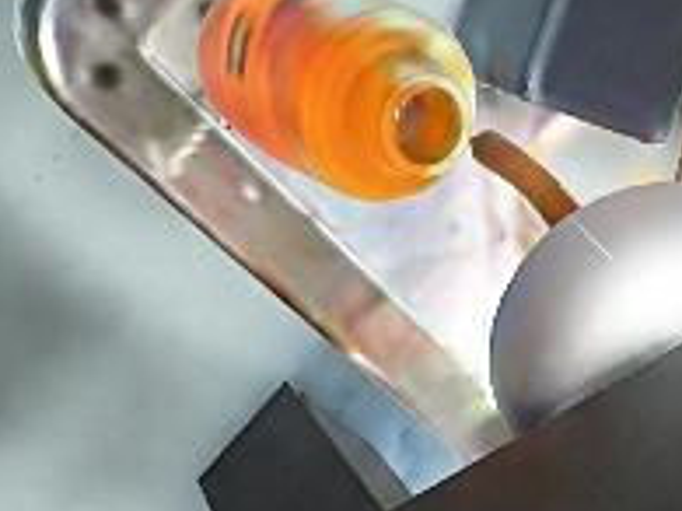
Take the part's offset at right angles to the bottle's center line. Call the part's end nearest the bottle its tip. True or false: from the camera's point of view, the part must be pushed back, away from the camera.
False
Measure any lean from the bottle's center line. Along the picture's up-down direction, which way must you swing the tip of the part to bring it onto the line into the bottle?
Downward
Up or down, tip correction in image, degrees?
Down 7°
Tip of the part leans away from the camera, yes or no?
Yes
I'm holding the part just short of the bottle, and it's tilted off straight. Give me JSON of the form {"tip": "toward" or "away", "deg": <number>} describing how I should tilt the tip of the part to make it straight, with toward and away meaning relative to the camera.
{"tip": "toward", "deg": 14}
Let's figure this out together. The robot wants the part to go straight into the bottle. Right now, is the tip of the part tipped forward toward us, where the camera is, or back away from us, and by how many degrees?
Back away from us, 14 degrees.
